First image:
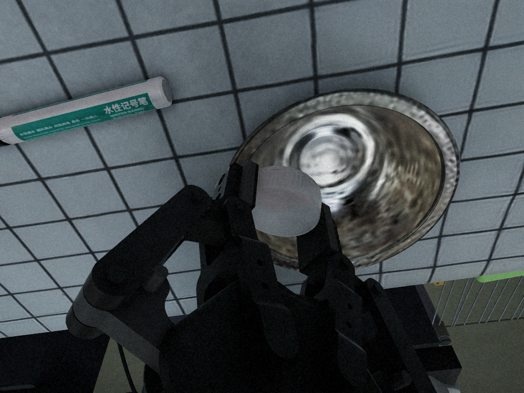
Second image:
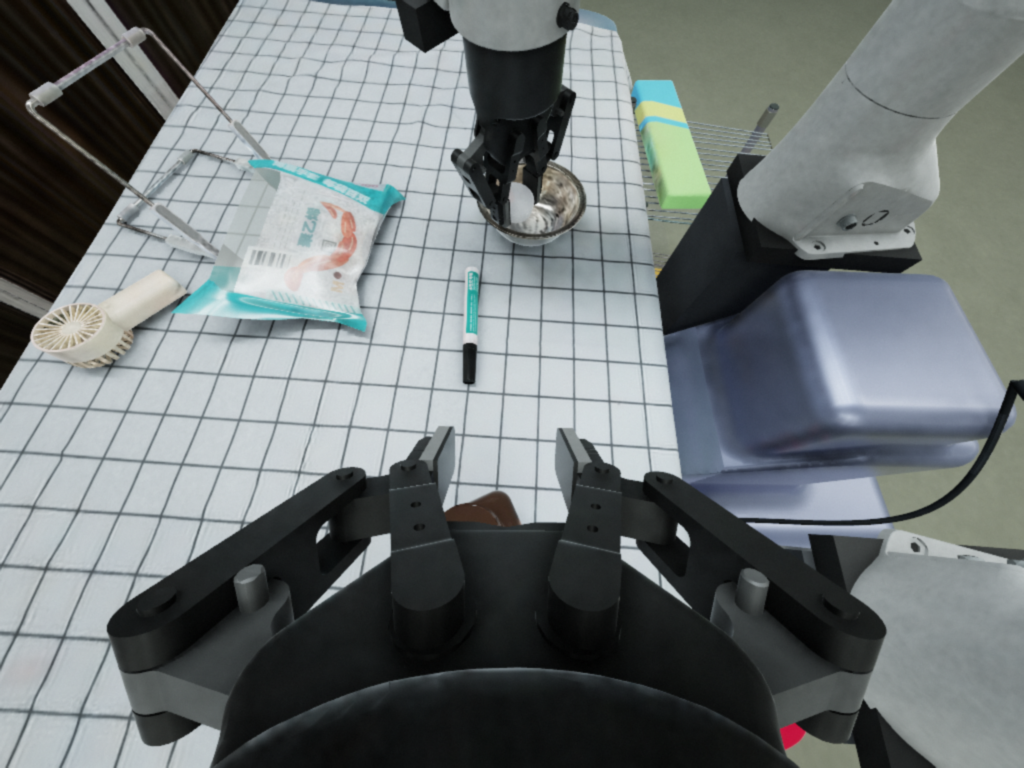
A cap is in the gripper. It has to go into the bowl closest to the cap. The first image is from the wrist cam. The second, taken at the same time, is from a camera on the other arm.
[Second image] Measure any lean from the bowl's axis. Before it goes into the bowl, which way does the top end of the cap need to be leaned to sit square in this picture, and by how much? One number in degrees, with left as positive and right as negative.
8°
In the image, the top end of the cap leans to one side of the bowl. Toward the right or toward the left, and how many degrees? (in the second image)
Toward the right, 8°
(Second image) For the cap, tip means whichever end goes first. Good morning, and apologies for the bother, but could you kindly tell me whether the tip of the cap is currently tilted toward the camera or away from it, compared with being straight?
Away
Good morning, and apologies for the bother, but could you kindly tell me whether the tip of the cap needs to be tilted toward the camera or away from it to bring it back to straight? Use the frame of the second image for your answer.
Toward
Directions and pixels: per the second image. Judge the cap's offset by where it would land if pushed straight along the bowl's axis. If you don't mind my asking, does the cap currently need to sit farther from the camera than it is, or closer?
farther
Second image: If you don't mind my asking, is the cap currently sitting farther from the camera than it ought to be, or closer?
closer
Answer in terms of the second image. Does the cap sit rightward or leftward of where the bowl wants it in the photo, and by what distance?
Leftward, 20.0 mm
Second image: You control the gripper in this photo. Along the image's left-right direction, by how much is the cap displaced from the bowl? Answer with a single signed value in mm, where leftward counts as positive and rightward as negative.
+20.0 mm
